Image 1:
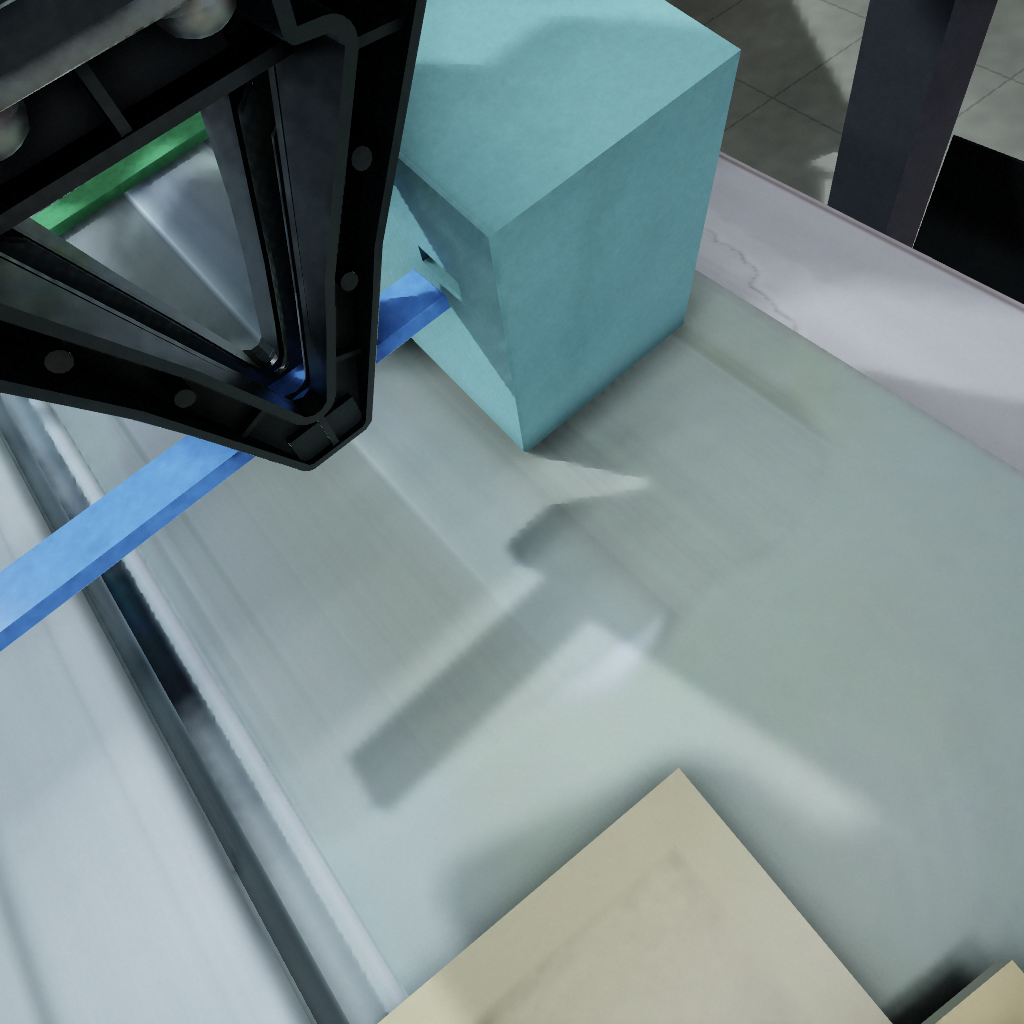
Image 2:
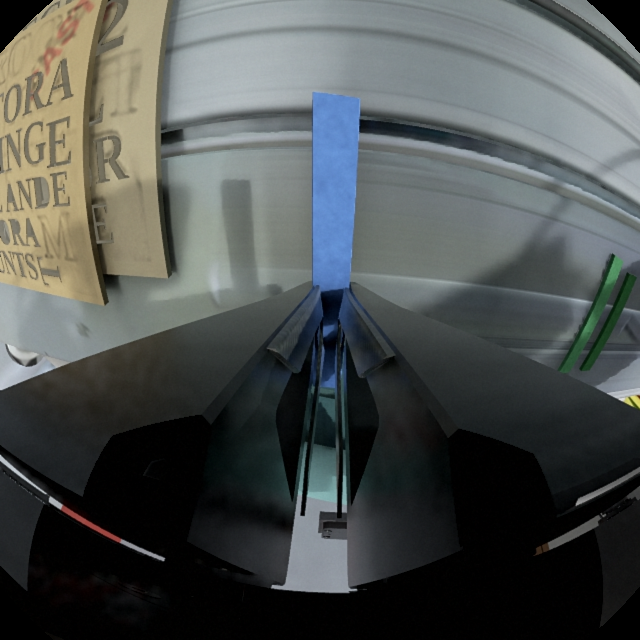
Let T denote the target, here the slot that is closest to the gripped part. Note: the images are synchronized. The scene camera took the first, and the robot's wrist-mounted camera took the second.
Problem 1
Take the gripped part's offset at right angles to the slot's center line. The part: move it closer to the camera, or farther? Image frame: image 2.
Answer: Closer

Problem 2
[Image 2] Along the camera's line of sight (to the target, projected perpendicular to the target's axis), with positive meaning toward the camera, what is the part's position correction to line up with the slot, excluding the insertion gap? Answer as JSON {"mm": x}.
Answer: {"mm": 2.3}

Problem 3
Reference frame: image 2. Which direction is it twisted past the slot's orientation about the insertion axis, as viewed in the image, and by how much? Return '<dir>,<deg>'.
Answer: counterclockwise,10.5

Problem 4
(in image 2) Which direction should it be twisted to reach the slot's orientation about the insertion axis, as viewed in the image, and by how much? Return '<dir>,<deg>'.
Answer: clockwise,10.5

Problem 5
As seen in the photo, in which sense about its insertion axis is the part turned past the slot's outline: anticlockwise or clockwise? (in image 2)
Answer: anticlockwise
